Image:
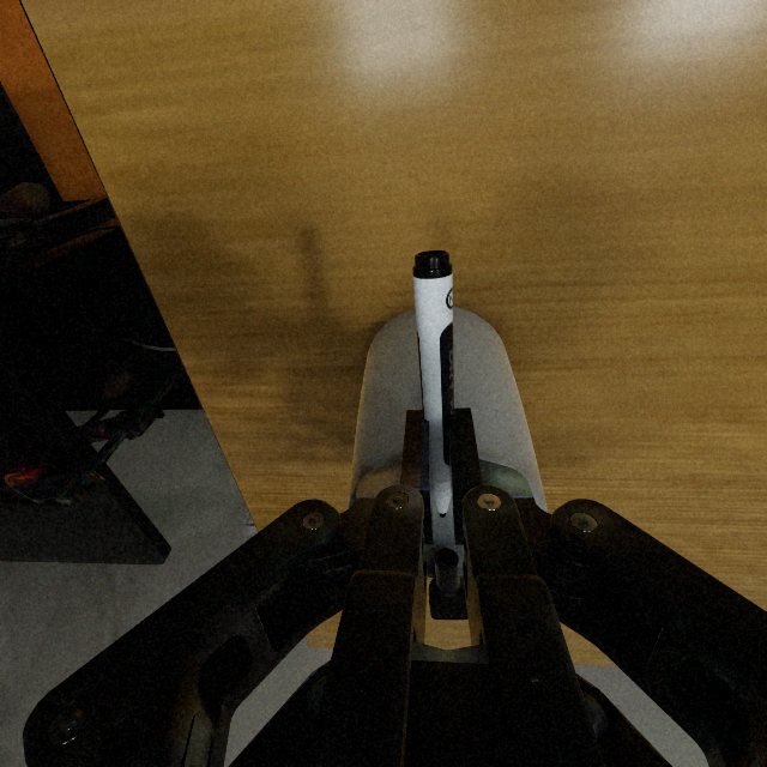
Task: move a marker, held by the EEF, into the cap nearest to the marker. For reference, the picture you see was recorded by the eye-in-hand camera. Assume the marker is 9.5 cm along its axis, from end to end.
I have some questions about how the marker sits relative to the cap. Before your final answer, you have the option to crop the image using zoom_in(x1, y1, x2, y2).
zoom_in(350, 440, 520, 610)
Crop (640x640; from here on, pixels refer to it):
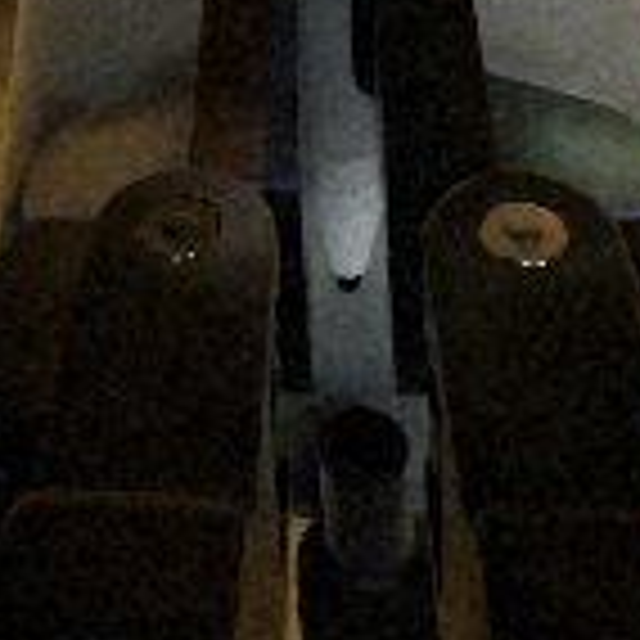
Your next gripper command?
Tilt the marker's tail end 8° toward the camera, pivoting on its leading end. Then guide it straight in.
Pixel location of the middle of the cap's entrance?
[363, 446]
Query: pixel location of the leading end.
[349, 293]
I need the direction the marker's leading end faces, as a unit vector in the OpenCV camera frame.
[0.10, 0.88, 0.47]
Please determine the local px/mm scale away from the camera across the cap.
8.7
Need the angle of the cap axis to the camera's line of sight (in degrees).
30
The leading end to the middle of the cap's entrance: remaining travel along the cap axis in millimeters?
27.3 mm
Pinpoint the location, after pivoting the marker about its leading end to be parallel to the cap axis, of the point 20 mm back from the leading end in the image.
[339, 160]
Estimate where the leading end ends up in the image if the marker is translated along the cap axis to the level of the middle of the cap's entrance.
[359, 445]
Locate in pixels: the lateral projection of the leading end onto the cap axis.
[352, 294]
